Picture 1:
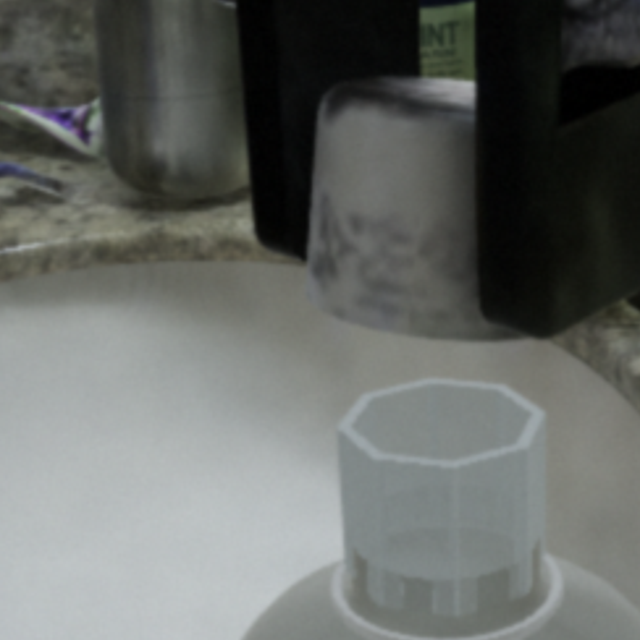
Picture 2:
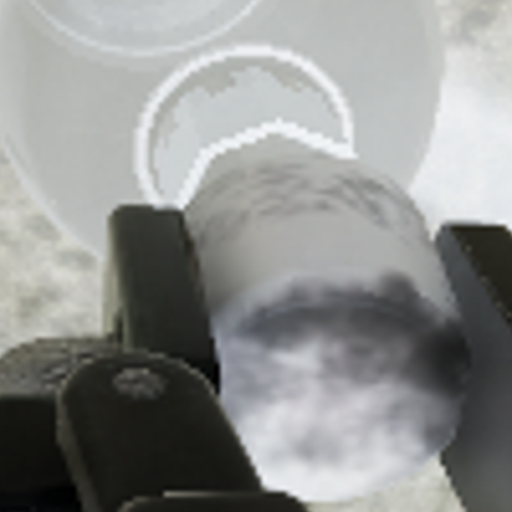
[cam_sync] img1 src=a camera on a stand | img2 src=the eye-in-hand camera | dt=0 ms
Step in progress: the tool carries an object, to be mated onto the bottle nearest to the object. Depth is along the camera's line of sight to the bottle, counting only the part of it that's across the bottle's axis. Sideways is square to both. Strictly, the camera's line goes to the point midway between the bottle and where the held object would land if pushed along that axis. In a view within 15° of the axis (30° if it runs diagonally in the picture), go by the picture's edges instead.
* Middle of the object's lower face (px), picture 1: (437, 302)
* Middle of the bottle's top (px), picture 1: (442, 418)
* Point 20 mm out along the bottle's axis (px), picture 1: (436, 249)
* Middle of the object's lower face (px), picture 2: (294, 269)
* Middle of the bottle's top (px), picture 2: (271, 216)
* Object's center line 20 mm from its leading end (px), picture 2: (322, 388)
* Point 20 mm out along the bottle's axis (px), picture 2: (302, 292)
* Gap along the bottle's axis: 13.9 mm
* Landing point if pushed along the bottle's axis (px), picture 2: (273, 217)
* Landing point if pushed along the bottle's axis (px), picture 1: (441, 417)

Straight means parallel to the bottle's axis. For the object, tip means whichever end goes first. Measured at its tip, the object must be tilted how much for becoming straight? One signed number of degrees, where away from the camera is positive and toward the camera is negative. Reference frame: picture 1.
+6.9°

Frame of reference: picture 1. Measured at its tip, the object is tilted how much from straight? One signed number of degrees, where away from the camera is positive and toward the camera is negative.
-6.9°

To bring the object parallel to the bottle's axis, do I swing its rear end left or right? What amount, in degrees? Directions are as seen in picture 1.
Left, 7.3 degrees

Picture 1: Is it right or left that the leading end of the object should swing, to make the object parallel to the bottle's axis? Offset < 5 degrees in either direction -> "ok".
Right

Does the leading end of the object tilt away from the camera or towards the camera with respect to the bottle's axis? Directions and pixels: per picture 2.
Towards

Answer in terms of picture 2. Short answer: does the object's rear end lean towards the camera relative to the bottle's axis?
No
